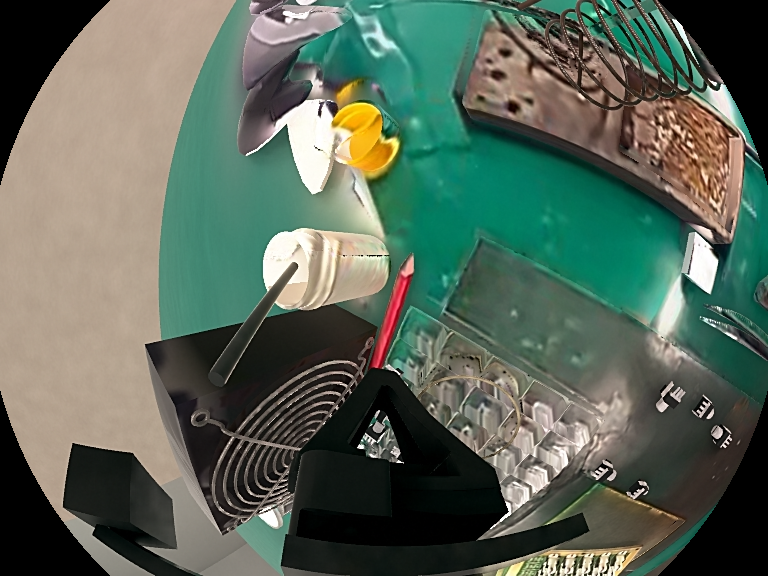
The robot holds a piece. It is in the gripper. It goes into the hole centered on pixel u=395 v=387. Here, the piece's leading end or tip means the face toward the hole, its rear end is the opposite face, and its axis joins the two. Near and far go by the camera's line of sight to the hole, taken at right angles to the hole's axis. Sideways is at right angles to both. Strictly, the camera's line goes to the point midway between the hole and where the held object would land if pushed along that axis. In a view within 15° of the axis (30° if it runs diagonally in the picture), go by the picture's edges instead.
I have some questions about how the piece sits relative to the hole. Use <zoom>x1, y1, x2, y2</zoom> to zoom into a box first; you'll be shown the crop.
<zoom>350, 310, 480, 440</zoom>
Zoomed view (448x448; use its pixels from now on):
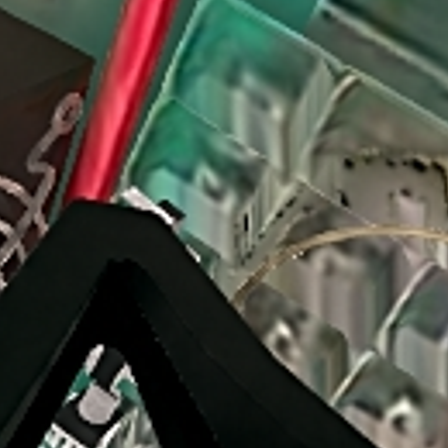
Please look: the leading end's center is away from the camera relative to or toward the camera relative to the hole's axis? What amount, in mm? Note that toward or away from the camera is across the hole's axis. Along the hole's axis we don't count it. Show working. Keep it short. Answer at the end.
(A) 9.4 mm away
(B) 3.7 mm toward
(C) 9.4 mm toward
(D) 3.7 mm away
Leading end at (165, 228), hole at (157, 266)
Gap along the axis ≈ 3.8 mm
Pushed straight in, it lands at (176, 219)
Its miss has a component of 44.9 px toward the camera
Scale that way ≈ 4.8 px/mm
Offset = 44.9 / 4.8 = 9.4 mm
=> C
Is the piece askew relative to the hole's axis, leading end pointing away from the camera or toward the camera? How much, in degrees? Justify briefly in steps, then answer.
If it were straight, the piece would be seen about 37° from end-on
It's seen about 44° from end-on
Its rear end leans 44 - 37 = 7° away from the camera, so its leading end points toward the camera
=> toward, 7 deg
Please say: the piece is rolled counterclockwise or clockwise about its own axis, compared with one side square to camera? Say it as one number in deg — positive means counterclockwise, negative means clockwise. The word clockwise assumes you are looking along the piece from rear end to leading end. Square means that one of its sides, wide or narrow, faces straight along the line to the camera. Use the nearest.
23
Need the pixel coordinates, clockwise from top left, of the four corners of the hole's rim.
(122, 188), (237, 265), (192, 341), (85, 266)
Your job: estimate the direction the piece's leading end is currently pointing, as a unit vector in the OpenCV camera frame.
[0.62, -0.13, 0.77]
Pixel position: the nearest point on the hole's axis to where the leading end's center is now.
(146, 275)
